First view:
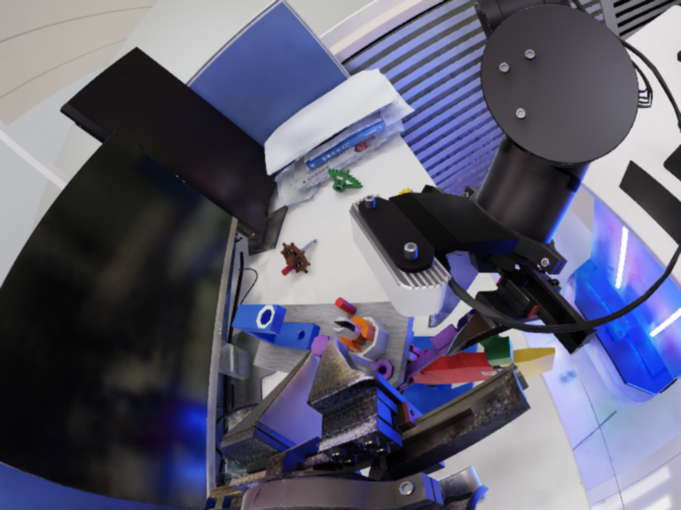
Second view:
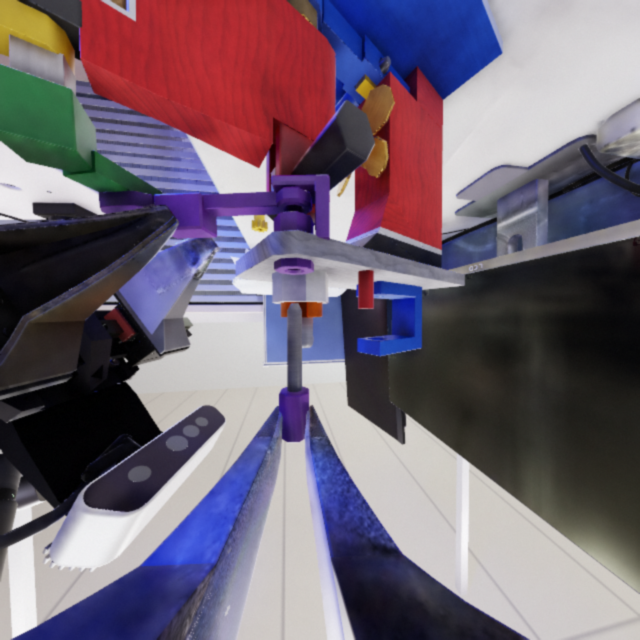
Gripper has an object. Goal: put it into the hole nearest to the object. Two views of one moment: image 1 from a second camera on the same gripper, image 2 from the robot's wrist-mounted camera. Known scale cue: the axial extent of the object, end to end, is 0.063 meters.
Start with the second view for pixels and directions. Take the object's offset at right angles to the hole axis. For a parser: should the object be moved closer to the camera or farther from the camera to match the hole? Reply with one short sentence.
It should be moved farther from the camera.

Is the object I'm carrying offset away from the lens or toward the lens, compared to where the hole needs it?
It's offset toward the lens.

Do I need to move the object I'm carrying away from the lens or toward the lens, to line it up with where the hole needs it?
I need to move it away from the lens.
